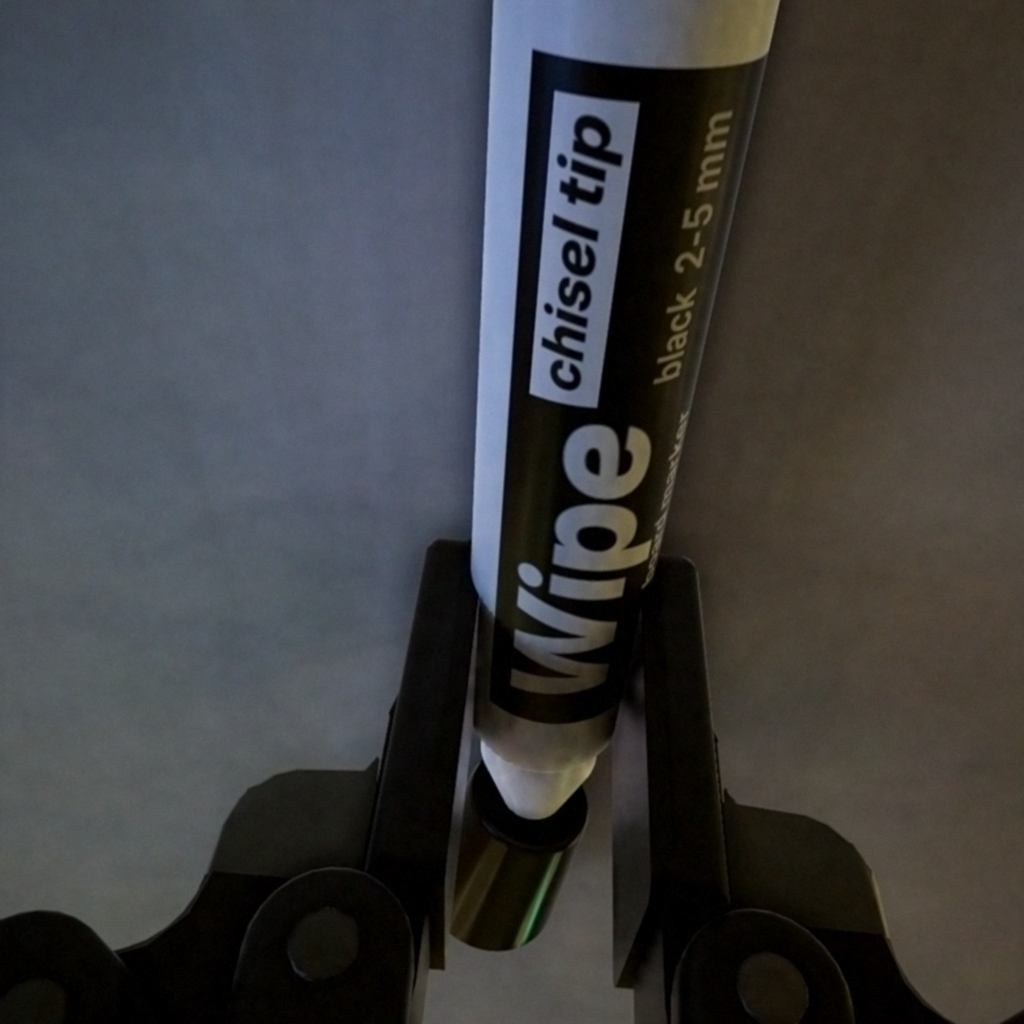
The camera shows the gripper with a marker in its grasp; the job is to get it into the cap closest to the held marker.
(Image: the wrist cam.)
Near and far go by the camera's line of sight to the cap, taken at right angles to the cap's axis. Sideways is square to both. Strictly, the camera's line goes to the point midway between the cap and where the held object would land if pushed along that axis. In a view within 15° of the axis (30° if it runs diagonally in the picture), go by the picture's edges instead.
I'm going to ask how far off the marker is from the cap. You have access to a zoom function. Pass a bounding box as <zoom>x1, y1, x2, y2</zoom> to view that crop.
<zoom>410, 500, 860, 950</zoom>
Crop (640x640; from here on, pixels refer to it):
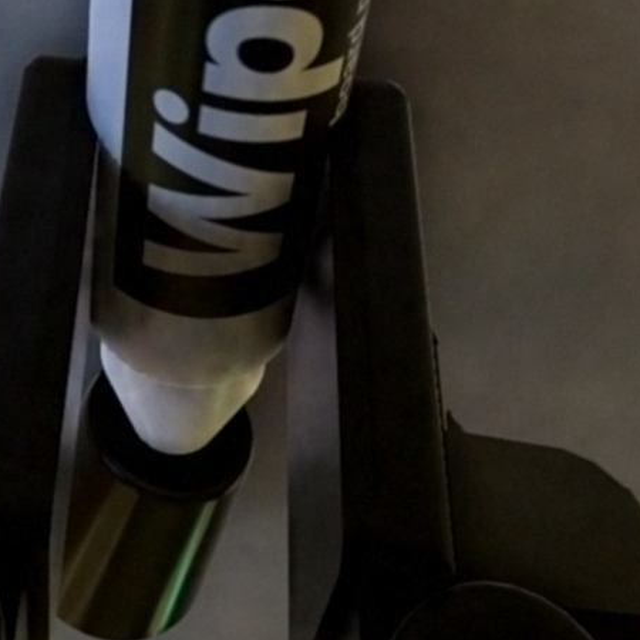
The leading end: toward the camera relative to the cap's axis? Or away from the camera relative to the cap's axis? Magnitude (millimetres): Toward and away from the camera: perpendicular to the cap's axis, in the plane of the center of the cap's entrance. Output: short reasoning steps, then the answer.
Leading end at (174, 415), cap at (171, 420)
Gap along the axis ≈ 1.8 mm
Pushed straight in, it lands at (169, 426)
Its miss has a component of 6.3 px toward the camera
Scale that way ≈ 8.65 px/mm
Offset = 6.3 / 8.65 = 0.7 mm
Answer: toward, 0.7 mm
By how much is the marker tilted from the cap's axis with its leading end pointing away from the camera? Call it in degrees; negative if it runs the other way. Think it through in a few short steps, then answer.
Leading end at (174, 415)
30 mm back along its center line: (203, 192)
If it were straight, that would be at (279, 187)
The difference has a component of 30.8 px toward the camera
At about 8.38 px/mm, that's 30.8 / 8.38 = 3.7 mm
Its back end leans asin(3.7 / 30) = 7° that way, so its leading end points away from the camera
Answer: 7
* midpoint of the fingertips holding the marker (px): (205, 143)
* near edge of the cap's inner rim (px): (143, 480)
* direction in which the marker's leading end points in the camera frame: [-0.06, 0.77, 0.63]
